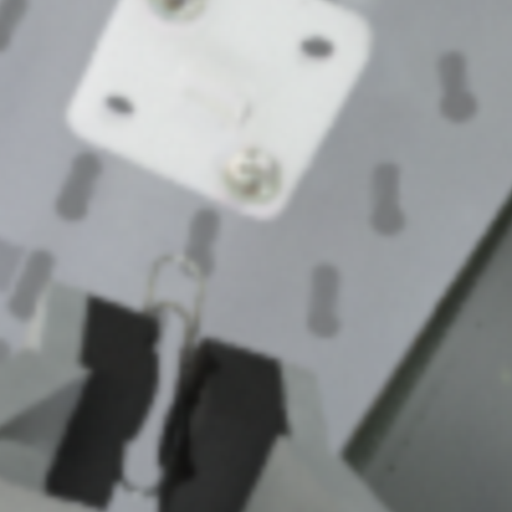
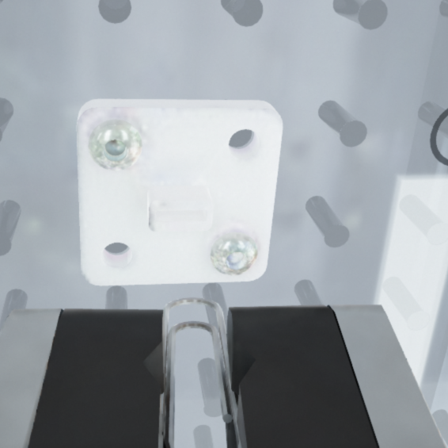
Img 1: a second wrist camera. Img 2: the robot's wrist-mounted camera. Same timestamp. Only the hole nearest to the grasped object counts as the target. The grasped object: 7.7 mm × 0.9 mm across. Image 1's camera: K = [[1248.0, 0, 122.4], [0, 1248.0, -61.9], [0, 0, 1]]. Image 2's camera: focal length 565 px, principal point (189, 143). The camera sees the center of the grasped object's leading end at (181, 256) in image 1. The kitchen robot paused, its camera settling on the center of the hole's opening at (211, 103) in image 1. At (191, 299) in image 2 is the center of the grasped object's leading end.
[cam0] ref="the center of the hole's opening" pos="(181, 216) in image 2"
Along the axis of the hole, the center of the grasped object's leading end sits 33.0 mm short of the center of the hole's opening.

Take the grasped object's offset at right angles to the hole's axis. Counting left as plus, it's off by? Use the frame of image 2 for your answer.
1.0 mm
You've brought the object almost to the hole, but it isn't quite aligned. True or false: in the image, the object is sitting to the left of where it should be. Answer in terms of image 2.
True
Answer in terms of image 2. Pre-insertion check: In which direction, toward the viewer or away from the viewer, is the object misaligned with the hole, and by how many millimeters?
Toward the viewer, 6.1 mm
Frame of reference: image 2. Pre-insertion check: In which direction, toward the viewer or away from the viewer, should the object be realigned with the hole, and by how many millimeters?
Away from the viewer, 6.1 mm
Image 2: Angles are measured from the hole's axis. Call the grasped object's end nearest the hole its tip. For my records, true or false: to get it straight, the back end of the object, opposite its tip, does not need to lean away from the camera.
False
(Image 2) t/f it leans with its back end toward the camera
true
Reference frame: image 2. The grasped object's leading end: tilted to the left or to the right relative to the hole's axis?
Right
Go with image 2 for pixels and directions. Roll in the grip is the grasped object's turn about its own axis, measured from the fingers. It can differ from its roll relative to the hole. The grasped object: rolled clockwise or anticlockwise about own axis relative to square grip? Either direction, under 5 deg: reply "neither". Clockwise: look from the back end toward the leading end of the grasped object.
neither
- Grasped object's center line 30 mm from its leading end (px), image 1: (146, 460)
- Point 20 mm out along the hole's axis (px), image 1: (195, 168)
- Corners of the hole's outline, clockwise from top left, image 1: (186, 84), (241, 110), (235, 121), (180, 96)
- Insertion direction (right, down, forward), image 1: [0.18, -0.35, 0.92]
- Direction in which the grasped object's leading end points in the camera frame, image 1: [0.18, -0.61, 0.77]
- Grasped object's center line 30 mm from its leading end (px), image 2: (199, 436)
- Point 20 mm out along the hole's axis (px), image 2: (193, 277)
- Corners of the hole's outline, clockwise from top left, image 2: (156, 211), (206, 210), (205, 220), (155, 221)
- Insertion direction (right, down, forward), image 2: [-0.12, -0.37, 0.92]
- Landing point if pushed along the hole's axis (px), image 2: (170, 189)
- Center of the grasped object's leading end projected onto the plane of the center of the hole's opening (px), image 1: (209, 136)
